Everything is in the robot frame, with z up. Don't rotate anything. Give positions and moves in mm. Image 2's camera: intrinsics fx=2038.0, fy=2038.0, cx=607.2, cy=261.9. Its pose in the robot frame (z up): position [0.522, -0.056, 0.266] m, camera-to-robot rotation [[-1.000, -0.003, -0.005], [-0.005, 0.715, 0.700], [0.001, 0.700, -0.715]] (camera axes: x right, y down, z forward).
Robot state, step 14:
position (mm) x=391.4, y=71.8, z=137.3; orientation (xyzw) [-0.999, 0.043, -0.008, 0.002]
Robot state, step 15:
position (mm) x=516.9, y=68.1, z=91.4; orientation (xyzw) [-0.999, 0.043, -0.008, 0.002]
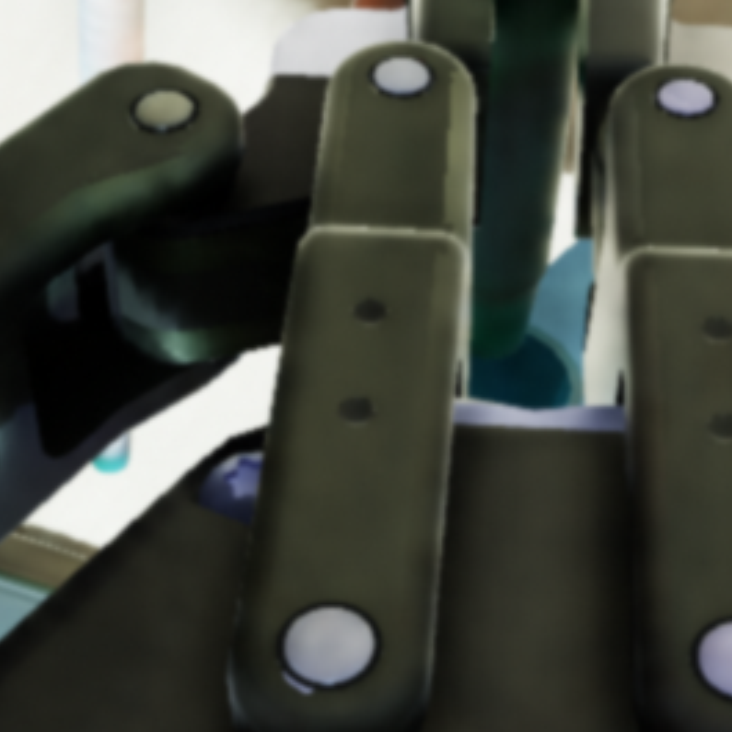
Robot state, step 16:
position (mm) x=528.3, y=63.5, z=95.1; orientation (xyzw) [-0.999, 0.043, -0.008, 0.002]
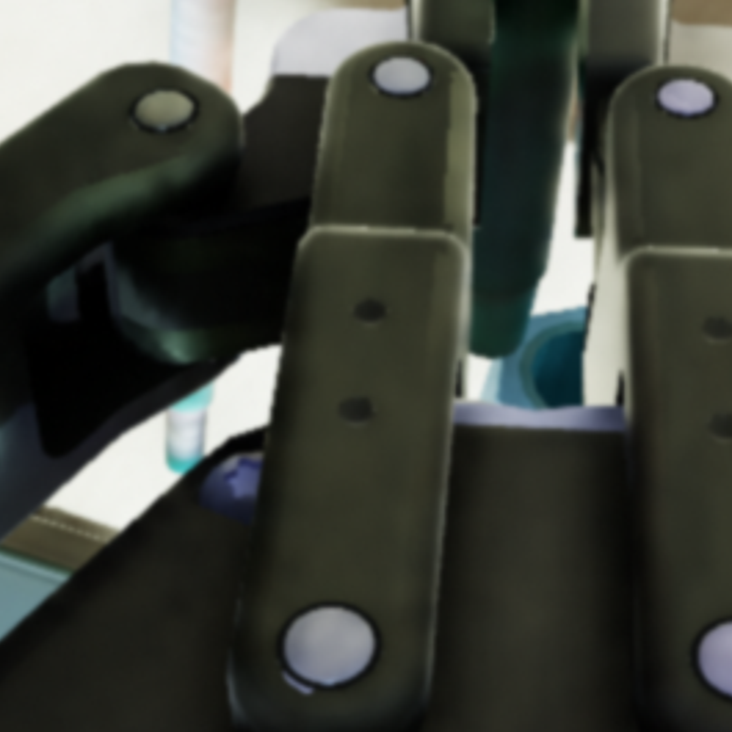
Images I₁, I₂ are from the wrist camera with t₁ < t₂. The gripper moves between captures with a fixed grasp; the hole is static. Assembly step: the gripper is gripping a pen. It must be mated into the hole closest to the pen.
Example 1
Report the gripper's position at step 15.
x=516.9, y=68.1, z=91.4
